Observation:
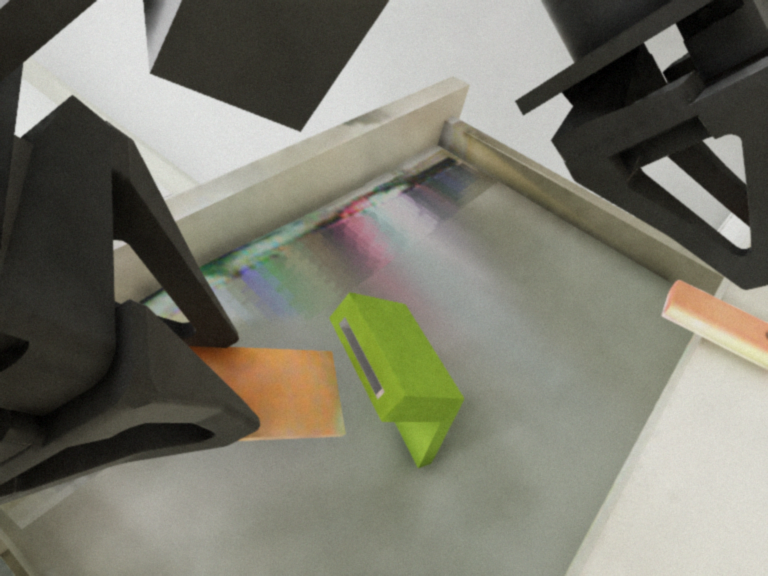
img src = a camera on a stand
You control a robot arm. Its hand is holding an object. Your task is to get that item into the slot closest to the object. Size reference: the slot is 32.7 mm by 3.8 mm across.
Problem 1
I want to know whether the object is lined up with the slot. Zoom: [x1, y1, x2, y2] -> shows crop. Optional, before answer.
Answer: [200, 280, 430, 510]
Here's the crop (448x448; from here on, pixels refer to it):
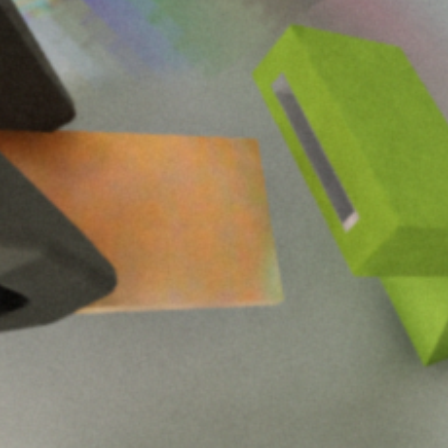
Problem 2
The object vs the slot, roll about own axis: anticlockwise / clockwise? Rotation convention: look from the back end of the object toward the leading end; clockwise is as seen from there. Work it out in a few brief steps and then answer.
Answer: Across its leading end, its midline runs from [253, 141] to [281, 302]
Matched to the slot, that would run from [242, 155] to [294, 290]
So it's rolled about 17° clockwise
=> Clockwise
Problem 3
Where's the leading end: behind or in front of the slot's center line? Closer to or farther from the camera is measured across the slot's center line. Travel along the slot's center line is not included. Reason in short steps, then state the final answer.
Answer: Leading end at [267, 219], slot at [312, 148]
Gap along the axis ≈ 3.3 mm
Pushed straight in, it lands at [280, 220]
Its miss has a component of 26.3 px away from the viewer
Scale that way ≈ 3.56 px/mm
Offset = 26.3 / 3.56 = 7.4 mm
=> Behind
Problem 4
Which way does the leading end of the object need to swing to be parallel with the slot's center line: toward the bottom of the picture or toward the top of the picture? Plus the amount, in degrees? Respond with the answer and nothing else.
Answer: Down, 2°
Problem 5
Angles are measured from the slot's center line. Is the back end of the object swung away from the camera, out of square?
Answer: Yes
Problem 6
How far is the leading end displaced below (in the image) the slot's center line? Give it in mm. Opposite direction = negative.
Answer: 13.9
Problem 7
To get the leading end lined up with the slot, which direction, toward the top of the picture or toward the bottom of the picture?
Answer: Up
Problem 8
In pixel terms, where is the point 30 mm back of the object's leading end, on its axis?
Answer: [119, 218]
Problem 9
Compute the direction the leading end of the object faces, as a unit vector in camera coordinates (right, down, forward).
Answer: [0.81, 0.11, 0.57]
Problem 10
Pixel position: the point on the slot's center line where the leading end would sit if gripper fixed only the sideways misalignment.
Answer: [299, 146]
